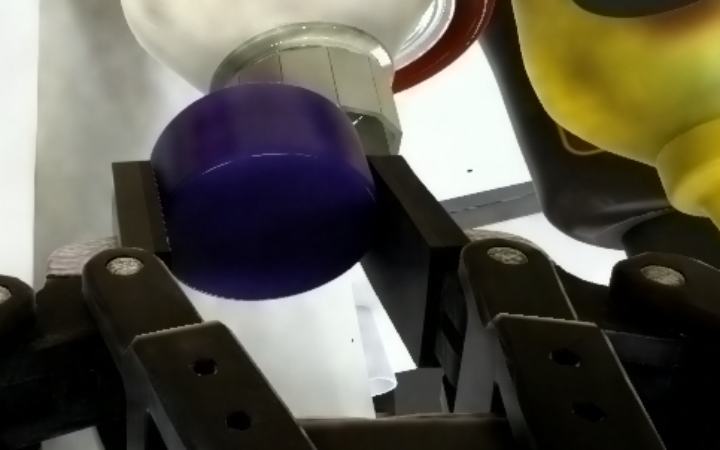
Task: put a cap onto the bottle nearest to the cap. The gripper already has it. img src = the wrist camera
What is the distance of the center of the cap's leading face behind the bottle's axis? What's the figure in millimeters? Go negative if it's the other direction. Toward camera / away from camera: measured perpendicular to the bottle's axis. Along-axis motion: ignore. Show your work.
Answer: Leading end at (251, 163), bottle at (311, 155)
Gap along the axis ≈ 7.7 mm
Pushed straight on, it lands at (246, 129)
Its miss has a component of 35.3 px toward the viewer
Scale that way ≈ 2.57 px/mm
Offset = 35.3 / 2.57 = 13.7 mm
Final answer: -13.7

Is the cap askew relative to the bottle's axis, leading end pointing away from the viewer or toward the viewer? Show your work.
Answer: If it were straight, the cap would be seen about 60° from end-on
It's seen about 47° from end-on
Its tail end leans 60 - 47 = 13° toward the viewer, so its leading end points away from the viewer
Final answer: away

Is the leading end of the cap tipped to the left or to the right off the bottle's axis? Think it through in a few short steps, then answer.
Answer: Leading end at (251, 163)
10 mm back along its center line: (259, 202)
If it were straight, that would be at (257, 210)
The difference has a component of 3.4 px to the right
At about 5.52 px/mm, that's 3.4 / 5.52 = 0.6 mm
Its tail end leans asin(0.6 / 10) = 3° that way, so its leading end points to the left
Final answer: left
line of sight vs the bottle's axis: 60°
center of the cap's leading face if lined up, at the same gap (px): (317, 188)
